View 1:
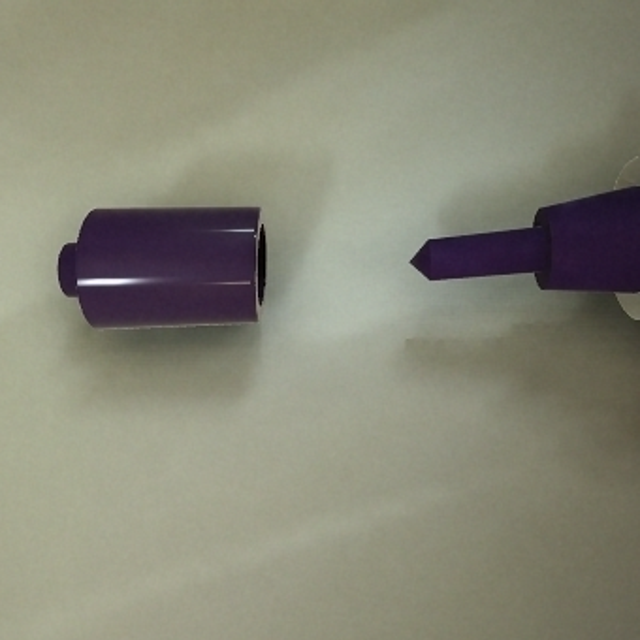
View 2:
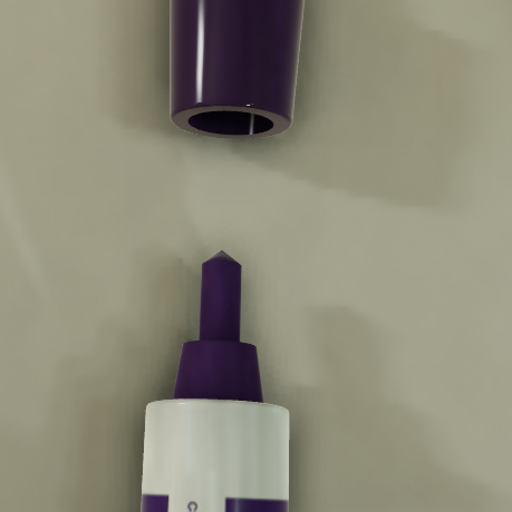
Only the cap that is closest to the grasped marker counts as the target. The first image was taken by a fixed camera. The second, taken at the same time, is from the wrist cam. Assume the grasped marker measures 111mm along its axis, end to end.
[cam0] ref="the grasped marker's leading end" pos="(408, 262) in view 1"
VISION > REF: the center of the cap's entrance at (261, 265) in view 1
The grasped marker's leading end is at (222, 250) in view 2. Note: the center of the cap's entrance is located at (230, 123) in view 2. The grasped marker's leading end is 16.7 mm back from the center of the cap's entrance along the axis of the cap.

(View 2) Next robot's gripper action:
Tilt the grasped marker's back end 7° to the far side, pivoting on its leading end. Then slide it straight in.
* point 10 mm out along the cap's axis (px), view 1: (345, 263)
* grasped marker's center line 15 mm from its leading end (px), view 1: (578, 245)
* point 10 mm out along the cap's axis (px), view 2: (227, 198)
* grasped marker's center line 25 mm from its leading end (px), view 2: (216, 459)
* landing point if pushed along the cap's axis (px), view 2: (228, 122)
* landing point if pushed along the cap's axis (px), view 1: (261, 266)

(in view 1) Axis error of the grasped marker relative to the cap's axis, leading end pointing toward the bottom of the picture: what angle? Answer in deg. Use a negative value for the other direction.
5

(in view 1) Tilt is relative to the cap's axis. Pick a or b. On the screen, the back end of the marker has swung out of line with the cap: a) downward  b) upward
b
